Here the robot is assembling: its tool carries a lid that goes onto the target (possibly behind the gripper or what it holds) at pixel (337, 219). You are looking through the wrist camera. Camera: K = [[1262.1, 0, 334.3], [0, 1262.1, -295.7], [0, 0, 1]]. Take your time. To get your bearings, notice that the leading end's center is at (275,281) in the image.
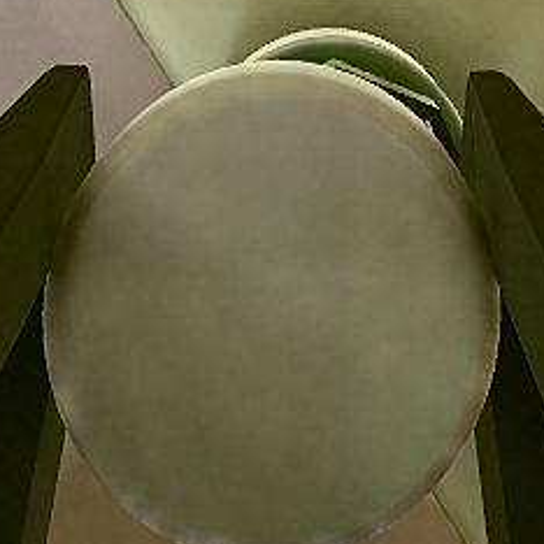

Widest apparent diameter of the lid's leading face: 457 px
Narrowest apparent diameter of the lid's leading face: 423 px
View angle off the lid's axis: 14 deg
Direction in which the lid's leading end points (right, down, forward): [-0.02, 0.19, 0.98]
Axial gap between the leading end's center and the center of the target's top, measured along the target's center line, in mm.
Can't tell exactly when looking along the axis: roughly 11 to 25 mm. A side view would help.
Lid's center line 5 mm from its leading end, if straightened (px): (274,300)
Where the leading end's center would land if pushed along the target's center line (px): (278,215)
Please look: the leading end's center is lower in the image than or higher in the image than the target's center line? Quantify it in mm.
0.3 mm higher
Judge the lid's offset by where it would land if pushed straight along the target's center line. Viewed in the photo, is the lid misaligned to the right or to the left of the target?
Left
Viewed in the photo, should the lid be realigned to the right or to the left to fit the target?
Right
